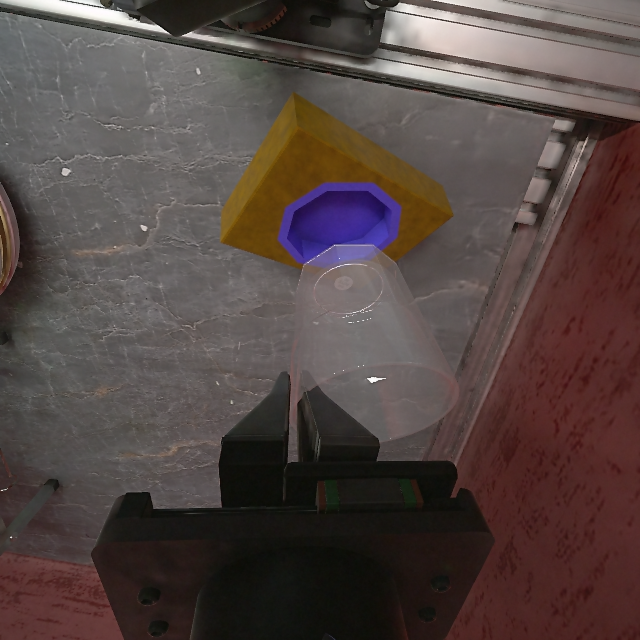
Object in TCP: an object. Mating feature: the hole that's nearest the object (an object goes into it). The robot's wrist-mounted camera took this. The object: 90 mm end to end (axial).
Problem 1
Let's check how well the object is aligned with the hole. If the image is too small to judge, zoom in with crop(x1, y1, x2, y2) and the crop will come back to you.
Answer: crop(180, 120, 550, 490)
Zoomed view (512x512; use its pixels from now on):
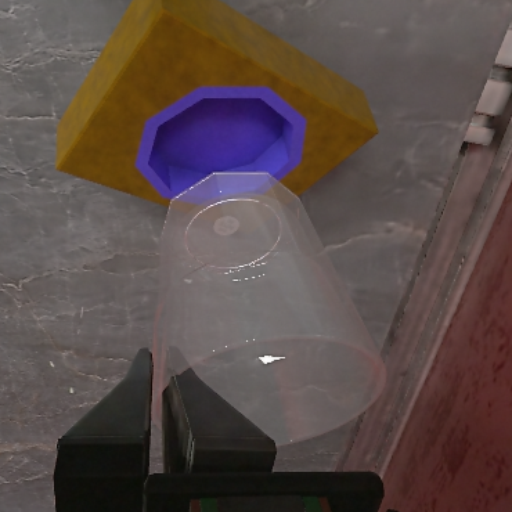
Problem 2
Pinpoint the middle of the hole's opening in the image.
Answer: (221, 153)
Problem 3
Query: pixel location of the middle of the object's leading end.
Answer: (231, 224)
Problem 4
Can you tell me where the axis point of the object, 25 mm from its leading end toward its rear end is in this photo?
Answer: (239, 264)
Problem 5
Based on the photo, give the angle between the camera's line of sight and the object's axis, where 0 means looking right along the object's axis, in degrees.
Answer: 44.6
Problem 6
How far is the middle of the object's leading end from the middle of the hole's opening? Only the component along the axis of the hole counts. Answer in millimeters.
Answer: 39.4 mm
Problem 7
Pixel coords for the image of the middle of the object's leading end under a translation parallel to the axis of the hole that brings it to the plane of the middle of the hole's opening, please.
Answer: (220, 159)
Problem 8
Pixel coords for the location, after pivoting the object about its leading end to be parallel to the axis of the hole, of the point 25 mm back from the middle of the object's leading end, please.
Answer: (238, 271)
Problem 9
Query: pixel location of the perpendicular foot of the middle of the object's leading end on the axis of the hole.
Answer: (232, 218)
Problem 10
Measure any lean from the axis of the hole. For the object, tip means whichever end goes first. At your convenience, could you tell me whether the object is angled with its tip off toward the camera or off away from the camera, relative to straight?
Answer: Away
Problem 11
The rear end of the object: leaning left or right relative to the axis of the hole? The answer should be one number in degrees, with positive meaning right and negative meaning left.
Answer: 1.4
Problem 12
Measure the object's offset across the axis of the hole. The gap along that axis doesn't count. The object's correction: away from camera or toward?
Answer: Toward the camera.
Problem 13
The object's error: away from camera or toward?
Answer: Away from the camera.
